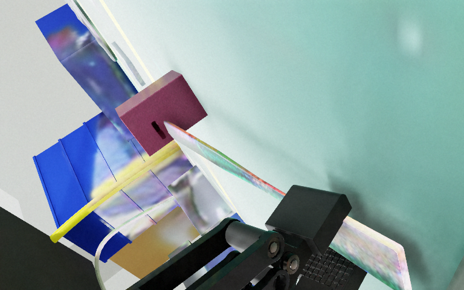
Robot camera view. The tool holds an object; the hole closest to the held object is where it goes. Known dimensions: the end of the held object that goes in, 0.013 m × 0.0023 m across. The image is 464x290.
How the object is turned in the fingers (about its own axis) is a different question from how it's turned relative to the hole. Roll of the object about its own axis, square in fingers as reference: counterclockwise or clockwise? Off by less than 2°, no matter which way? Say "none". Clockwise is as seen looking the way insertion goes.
clockwise

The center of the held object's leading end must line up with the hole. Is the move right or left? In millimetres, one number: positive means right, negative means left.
-5

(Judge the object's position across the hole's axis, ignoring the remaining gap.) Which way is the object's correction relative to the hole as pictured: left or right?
Left

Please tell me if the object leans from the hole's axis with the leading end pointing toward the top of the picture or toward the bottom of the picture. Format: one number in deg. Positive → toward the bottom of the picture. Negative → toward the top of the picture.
1

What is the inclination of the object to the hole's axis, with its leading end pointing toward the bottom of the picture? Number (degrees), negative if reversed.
1

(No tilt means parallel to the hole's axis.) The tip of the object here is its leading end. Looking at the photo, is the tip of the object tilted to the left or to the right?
To the left.

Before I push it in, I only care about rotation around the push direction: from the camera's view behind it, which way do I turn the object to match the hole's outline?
Counterclockwise

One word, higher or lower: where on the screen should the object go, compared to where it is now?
lower

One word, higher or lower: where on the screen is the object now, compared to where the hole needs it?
higher
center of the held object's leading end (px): (167, 127)
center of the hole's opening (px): (158, 130)
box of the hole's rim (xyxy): [150, 120, 167, 140]
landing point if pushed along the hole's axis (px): (166, 126)
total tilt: 7°
